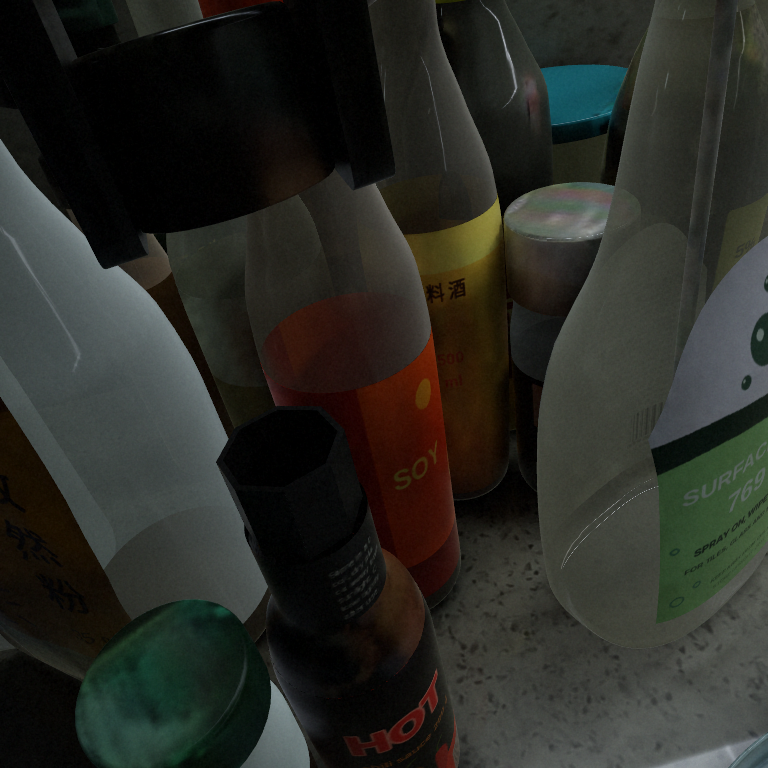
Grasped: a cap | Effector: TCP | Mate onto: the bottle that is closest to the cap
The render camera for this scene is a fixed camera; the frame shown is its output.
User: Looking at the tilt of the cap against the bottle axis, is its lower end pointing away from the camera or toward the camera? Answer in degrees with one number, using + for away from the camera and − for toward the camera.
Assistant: -9
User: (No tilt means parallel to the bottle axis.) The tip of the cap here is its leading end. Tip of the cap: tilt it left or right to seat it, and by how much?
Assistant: Left by 2°
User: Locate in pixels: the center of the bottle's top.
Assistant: (280, 446)
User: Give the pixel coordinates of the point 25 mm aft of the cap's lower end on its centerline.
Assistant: (178, 29)
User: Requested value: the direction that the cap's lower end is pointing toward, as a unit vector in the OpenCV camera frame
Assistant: [0.24, 0.84, 0.48]
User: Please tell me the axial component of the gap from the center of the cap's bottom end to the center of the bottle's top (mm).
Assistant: 56 mm
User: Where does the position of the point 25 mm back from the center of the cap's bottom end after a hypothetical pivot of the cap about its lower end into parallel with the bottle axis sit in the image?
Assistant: (184, 28)
